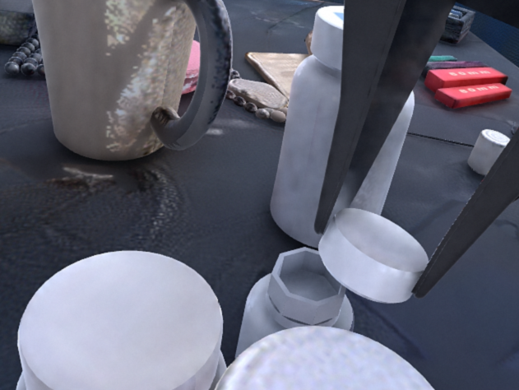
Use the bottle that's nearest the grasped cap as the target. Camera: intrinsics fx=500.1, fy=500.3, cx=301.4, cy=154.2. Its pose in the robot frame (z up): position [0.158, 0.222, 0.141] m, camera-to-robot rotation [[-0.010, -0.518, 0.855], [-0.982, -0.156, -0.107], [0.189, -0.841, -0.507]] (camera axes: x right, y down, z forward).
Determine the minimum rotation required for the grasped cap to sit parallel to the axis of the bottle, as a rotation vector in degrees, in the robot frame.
[-13, -9, 0]
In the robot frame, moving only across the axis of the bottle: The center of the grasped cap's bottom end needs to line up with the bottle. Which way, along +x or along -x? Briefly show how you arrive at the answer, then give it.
Move right ≈ -13.0 mm, along [-0.28, -0.96, 0.00]
Move farther from the camera ≈ 1.0 mm, along [0.96, -0.28, 0.00]
x: -13.0 × -0.28 + 1.0 × 0.96 = 4.6 mm
So: +x
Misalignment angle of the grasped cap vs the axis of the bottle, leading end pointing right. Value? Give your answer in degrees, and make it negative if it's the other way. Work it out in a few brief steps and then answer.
Leading end at (363, 270)
10 mm back along its center line: (380, 240)
If it were straight, that would be at (373, 241)
The difference has a component of 6.6 px right
At about 4.01 px/mm, that's 6.6 / 4.01 = 1.6 mm
Its top leans asin(1.6 / 10) = 9° that way, so its leading end points left
So: -9
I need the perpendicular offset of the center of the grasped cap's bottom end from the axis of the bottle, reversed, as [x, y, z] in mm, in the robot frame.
[4.6, 12.2, 0.0]
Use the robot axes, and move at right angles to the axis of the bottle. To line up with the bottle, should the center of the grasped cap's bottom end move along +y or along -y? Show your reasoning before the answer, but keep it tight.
Move right ≈ -13.0 mm, along [-0.28, -0.96, 0.00]
Move farther from the camera ≈ 1.0 mm, along [0.96, -0.28, 0.00]
y: -13.0 × -0.96 + 1.0 × -0.28 = 12.2 mm
So: +y
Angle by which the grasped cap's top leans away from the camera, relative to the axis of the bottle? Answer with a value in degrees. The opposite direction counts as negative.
12
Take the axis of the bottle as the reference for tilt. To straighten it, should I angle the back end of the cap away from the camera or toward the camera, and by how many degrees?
Toward the camera, 12 degrees
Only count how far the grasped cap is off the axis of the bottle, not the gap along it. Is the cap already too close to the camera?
Yes
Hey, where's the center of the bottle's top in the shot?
(310, 274)
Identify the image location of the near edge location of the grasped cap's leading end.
(359, 299)
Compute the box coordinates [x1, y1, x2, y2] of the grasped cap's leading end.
[316, 238, 409, 307]
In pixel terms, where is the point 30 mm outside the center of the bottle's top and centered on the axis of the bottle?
(335, 186)
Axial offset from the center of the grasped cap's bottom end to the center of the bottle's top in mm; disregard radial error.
8.2 mm
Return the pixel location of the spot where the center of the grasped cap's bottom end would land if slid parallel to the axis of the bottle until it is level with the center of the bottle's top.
(355, 292)
